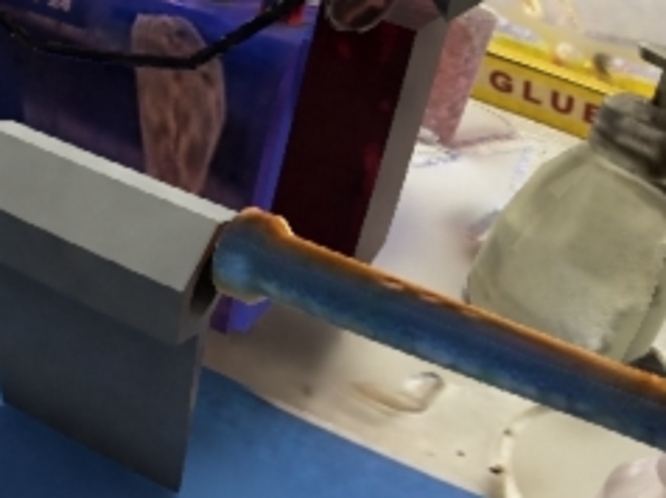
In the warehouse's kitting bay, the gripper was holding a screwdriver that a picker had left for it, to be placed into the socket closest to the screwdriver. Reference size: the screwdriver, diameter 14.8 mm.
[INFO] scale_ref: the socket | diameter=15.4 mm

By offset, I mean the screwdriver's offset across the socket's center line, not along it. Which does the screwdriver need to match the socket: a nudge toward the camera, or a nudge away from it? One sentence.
It needs a nudge away from the camera.
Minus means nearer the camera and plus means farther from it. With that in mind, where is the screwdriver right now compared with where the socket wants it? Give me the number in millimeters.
-3.6 mm
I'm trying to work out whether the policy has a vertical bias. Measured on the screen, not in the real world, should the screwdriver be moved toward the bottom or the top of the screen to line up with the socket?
Bottom
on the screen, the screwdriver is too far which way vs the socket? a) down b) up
b
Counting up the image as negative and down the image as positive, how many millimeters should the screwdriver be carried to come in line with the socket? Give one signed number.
+6.3 mm
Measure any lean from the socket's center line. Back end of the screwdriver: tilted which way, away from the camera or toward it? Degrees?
Toward the camera, 14°
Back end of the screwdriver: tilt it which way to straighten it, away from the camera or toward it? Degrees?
Away from the camera, 14°
